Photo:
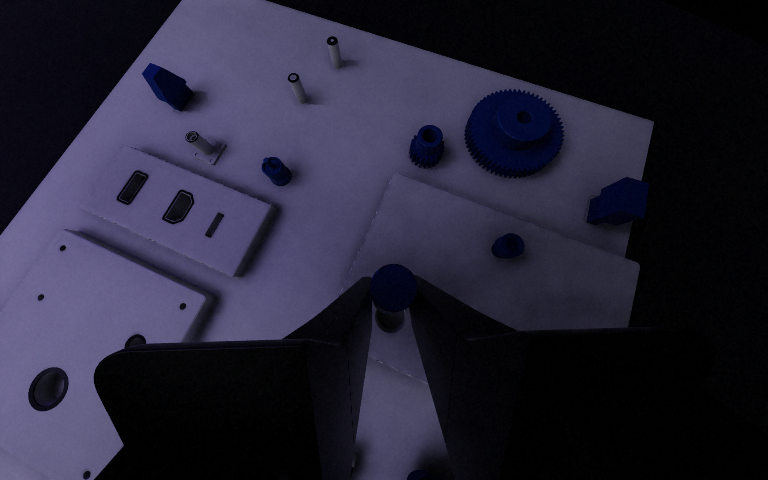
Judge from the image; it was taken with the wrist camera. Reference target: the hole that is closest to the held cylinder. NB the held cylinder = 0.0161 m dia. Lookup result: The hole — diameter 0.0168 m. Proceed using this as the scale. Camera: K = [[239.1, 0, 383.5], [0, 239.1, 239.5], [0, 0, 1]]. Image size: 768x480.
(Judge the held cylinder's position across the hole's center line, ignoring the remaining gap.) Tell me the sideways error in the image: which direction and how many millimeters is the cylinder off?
Left, 1 mm

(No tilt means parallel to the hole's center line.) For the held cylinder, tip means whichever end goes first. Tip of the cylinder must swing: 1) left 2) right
2

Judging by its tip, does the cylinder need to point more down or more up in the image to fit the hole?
up

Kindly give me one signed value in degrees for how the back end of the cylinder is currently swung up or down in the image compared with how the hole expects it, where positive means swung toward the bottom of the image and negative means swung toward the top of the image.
-6°

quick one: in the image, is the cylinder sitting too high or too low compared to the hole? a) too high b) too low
a
